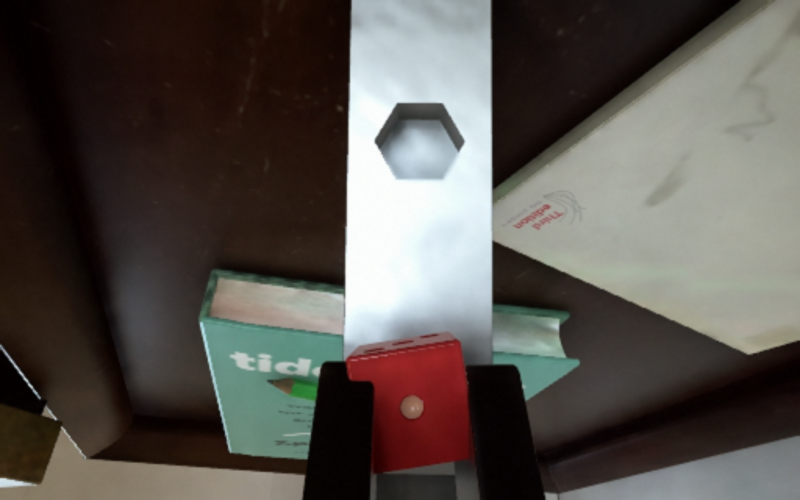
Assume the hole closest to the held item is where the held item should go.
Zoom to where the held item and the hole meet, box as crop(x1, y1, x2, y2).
crop(210, 130, 580, 500)
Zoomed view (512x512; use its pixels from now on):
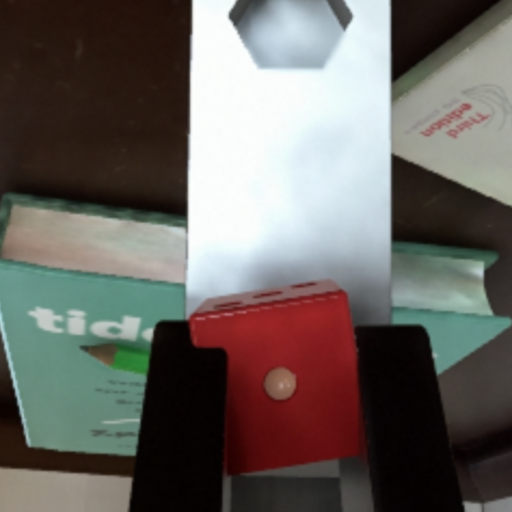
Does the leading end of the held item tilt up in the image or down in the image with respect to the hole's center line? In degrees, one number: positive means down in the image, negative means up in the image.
-0.3
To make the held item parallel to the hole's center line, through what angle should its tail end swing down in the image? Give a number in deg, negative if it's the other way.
-0.3
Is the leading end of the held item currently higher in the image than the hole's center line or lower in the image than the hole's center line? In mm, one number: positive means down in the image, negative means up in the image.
-7.6
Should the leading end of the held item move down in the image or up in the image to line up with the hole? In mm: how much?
7.6 mm down
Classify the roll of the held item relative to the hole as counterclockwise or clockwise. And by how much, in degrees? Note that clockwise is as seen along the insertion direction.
9.9° counterclockwise
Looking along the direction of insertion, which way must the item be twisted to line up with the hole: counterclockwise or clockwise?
clockwise
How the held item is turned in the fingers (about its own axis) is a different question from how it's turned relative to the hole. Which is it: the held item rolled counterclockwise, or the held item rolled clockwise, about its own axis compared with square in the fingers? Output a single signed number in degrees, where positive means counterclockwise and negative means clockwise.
9.4
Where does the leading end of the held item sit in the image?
(279, 354)
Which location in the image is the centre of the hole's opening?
(286, 408)
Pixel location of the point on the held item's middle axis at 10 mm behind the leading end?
(279, 373)
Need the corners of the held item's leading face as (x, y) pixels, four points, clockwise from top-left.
(203, 298), (333, 277), (356, 411), (223, 432)
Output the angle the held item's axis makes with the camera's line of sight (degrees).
10.1
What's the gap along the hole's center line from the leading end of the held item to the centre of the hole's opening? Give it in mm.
Hard to tell from nearly end-on: probably 0 to 9 mm. A look from the side would settle it.
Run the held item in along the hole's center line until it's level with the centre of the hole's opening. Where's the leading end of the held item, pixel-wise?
(278, 343)
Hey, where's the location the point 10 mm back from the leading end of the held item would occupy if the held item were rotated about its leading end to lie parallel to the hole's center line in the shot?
(279, 372)
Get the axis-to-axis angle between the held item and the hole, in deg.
0.3
